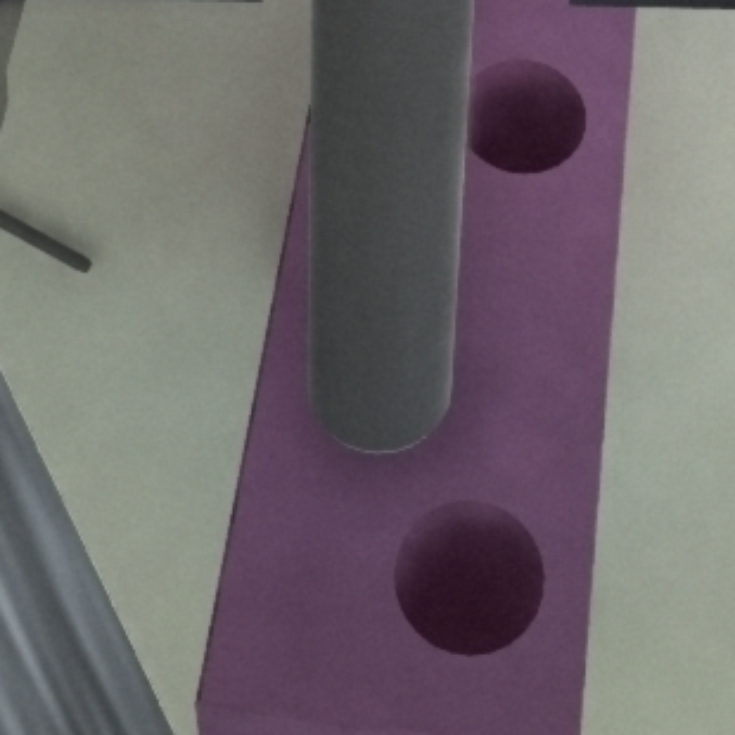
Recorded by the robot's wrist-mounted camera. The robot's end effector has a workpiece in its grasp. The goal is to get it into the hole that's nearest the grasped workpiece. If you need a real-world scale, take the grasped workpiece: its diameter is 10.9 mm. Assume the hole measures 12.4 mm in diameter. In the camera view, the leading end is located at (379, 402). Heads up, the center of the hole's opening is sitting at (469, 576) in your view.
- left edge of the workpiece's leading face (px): (308, 396)
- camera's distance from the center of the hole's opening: 20.4 cm
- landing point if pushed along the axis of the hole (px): (374, 519)
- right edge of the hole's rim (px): (544, 583)
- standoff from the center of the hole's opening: 23.1 mm
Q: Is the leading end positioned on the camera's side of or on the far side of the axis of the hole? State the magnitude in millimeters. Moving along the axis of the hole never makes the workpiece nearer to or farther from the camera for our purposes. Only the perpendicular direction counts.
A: far side, 3.8 mm
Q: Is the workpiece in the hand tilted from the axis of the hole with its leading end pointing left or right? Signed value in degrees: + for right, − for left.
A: 1.1
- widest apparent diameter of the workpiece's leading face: 142 px
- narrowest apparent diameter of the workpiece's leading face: 119 px
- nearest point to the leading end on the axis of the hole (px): (483, 461)
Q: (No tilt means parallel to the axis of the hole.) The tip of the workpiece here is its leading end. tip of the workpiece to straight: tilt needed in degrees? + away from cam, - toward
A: +14.4°
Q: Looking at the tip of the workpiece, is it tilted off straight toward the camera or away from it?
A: Toward
